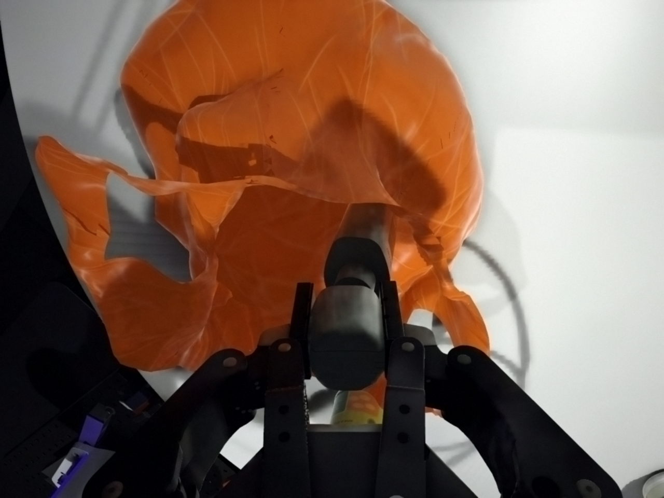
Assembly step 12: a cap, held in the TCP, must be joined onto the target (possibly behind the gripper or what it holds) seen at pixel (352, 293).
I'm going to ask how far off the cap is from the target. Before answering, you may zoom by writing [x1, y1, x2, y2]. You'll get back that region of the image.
[260, 230, 400, 370]
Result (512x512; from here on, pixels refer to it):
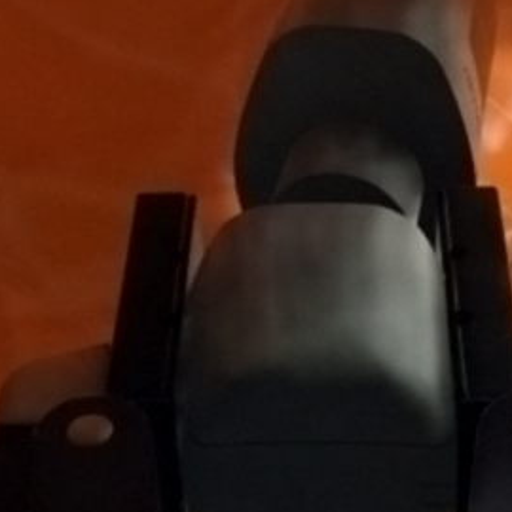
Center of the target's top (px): x=338, y=233
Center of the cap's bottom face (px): x=320, y=328
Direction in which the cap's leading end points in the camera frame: [0.02, -0.71, 0.70]
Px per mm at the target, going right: 8.2
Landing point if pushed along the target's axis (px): x=340, y=251
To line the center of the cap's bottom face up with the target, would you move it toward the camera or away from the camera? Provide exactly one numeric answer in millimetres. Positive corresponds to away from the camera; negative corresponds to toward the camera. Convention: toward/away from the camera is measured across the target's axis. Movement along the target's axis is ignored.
-2.5
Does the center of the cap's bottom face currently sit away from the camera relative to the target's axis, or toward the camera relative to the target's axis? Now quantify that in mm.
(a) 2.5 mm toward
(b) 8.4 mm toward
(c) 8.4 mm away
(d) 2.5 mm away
d
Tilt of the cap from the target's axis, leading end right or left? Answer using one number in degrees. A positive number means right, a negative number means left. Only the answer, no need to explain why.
-13
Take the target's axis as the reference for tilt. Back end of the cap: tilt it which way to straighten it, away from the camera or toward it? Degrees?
Toward the camera, 12°
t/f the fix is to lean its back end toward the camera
true
